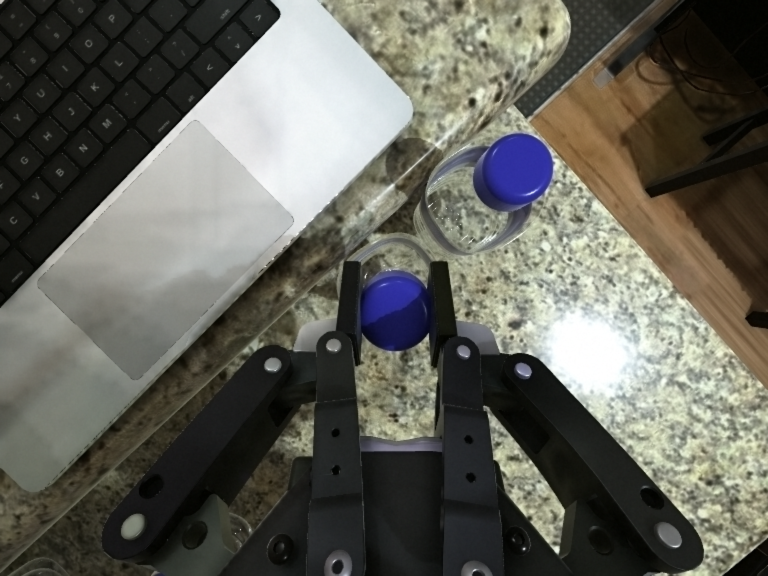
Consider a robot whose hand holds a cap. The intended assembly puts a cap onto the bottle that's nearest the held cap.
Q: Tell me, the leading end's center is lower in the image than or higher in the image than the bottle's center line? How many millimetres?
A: lower, 4.1 mm
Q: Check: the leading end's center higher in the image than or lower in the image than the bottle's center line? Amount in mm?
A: lower, 4.1 mm
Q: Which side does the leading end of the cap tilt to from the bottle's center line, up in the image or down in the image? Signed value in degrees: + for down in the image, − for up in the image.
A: -8
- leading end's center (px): [394, 305]
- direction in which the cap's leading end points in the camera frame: [0.02, -0.18, 0.98]
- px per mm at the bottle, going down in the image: 2.2
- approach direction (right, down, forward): [0.01, -0.04, 1.00]
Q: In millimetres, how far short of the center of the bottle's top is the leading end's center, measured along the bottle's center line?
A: Hard to tell from nearly end-on: roughly 0 to 15 mm. A side view would settle it.
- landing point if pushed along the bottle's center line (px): [394, 304]
